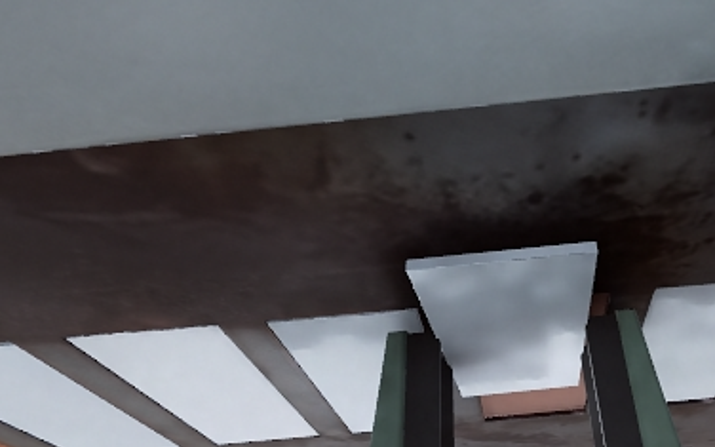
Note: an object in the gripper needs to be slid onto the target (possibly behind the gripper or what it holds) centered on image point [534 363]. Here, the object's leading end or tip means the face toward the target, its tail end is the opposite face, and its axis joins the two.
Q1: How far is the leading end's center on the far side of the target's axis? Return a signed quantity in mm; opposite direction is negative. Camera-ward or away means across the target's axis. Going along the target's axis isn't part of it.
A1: -29.3
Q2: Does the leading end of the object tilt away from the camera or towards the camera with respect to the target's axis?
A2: Towards
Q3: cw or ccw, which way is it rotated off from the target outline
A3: ccw
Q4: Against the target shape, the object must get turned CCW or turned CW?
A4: CW
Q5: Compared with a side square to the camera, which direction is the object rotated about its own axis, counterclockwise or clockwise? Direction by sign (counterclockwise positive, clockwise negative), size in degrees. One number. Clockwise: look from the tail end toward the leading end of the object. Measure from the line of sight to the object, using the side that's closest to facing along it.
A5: 1.2
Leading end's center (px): [512, 333]
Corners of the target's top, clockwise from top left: [459, 297], [610, 284], [585, 407], [483, 416]
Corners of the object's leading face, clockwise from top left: [406, 260], [595, 241], [577, 378], [462, 389]
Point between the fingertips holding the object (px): [514, 343]
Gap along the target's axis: 5.8 mm
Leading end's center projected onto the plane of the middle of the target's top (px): [510, 313]
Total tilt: 5.2 degrees
